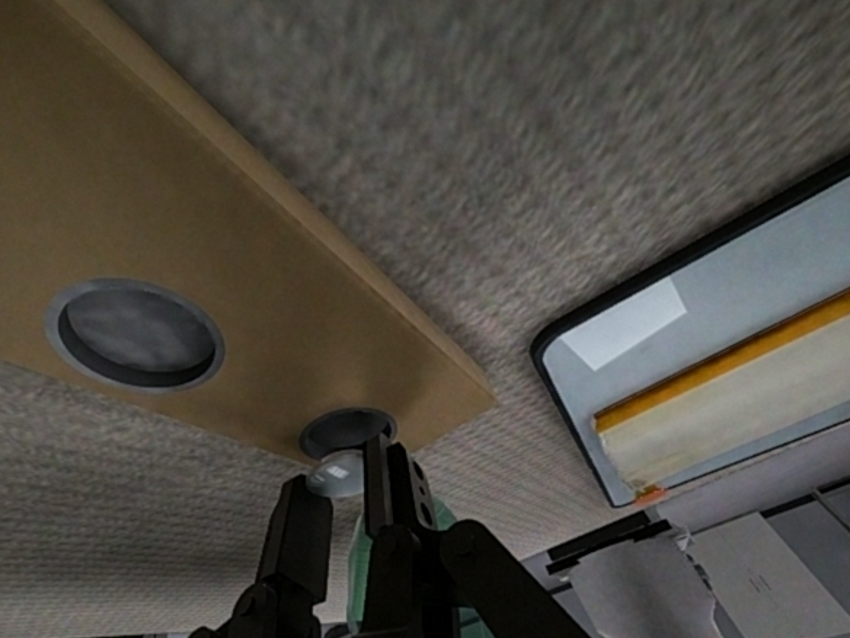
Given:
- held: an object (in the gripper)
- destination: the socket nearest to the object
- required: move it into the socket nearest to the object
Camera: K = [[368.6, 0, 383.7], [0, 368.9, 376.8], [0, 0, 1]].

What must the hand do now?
Shift the object 3.2 mm right and 2.2 mm to the far side. Then push it straight in.
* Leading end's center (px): (344, 462)
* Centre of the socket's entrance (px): (349, 437)
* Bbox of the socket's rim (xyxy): [305, 411, 391, 460]
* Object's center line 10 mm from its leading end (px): (348, 488)
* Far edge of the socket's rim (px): (352, 459)
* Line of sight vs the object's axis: 63°
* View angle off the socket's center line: 57°
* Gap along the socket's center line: 11.8 mm
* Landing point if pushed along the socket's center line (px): (340, 436)
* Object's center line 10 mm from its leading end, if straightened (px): (348, 487)
